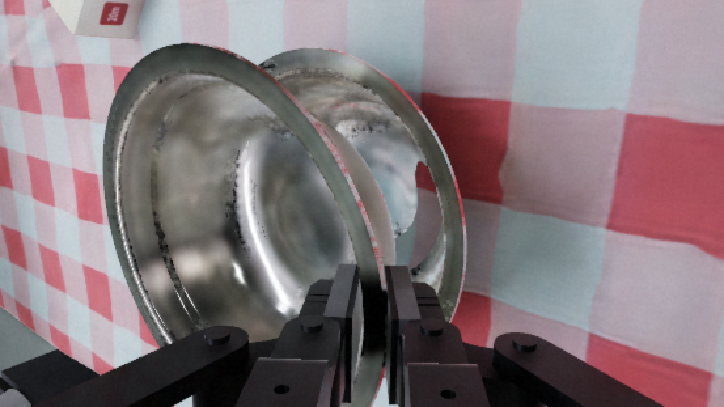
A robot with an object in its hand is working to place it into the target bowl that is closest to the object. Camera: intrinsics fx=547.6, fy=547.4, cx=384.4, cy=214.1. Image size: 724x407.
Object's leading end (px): (312, 222)
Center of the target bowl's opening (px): (316, 221)
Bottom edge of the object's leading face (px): (346, 310)
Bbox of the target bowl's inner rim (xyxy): [220, 65, 446, 363]
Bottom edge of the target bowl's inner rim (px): (364, 364)
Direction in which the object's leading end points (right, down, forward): [0.59, -0.28, 0.75]
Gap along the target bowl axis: 7.6 mm
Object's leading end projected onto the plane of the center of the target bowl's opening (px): (326, 218)
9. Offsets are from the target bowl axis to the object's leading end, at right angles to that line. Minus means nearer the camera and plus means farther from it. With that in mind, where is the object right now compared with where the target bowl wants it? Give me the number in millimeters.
-5.9 mm
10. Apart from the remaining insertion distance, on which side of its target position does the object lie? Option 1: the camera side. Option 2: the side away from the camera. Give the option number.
1
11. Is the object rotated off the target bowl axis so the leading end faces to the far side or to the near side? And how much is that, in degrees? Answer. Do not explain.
Near side, 2 degrees
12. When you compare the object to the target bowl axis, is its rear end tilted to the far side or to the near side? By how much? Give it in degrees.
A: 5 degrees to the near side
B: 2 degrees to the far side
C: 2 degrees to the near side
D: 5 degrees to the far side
B
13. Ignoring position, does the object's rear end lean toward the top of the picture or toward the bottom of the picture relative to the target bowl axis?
Down
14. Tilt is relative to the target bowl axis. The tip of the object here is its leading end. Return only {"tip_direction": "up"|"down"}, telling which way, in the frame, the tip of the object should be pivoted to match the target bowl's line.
{"tip_direction": "down"}
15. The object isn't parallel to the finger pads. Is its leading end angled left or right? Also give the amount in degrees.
Right, 36 degrees
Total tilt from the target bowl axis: 4 degrees
